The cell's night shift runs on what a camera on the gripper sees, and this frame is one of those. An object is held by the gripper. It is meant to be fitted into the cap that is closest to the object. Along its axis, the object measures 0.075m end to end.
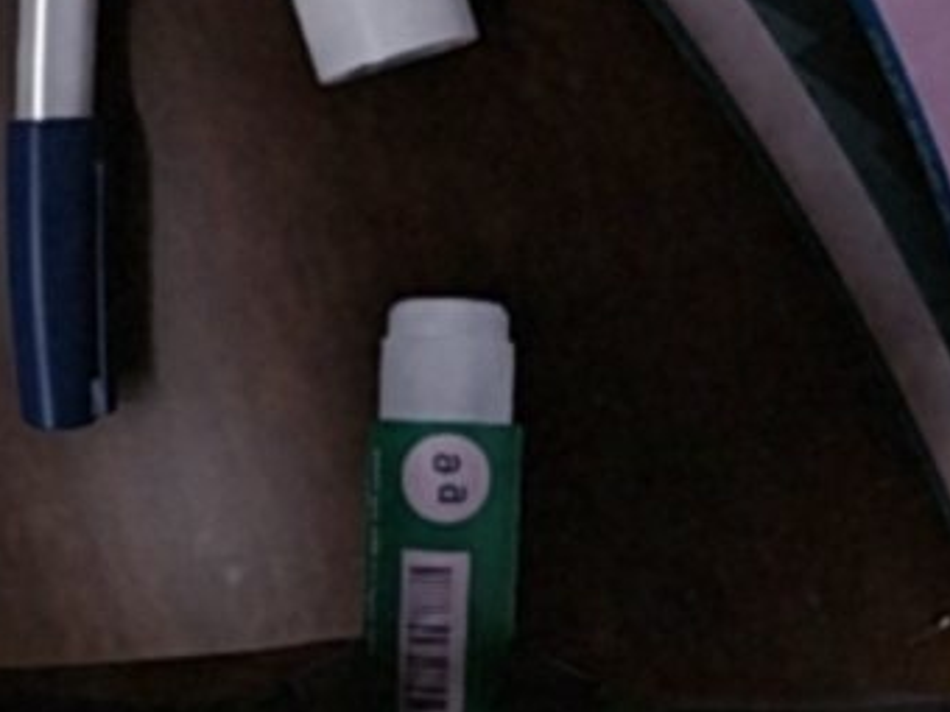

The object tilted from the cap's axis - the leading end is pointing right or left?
Right
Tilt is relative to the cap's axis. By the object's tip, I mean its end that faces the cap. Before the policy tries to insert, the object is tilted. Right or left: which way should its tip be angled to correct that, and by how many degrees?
Left, 18 degrees
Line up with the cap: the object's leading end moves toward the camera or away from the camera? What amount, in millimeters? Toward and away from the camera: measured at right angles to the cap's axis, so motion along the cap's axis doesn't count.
Unclear from this view: somewhere between 15.0 mm toward and 10.0 mm away. I'd look again from closer, or from another side.
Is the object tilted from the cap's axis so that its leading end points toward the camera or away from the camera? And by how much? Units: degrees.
Away, 22°
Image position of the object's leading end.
(449, 306)
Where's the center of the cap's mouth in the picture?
(399, 60)
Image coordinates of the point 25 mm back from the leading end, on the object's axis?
(442, 506)
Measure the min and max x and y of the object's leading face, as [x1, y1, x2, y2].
[389, 297, 508, 314]
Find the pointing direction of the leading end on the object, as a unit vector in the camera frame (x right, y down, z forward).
[0.04, -1.00, -0.03]
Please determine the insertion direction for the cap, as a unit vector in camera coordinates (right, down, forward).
[-0.29, -0.88, -0.37]
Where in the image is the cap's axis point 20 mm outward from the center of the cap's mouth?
(448, 216)
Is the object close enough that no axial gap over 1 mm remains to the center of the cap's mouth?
No
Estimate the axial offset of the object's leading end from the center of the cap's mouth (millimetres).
31.0 mm
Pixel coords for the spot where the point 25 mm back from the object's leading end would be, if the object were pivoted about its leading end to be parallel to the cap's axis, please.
(501, 480)
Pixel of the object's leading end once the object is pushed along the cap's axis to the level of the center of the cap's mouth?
(374, 68)
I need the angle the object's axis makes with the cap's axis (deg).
28°
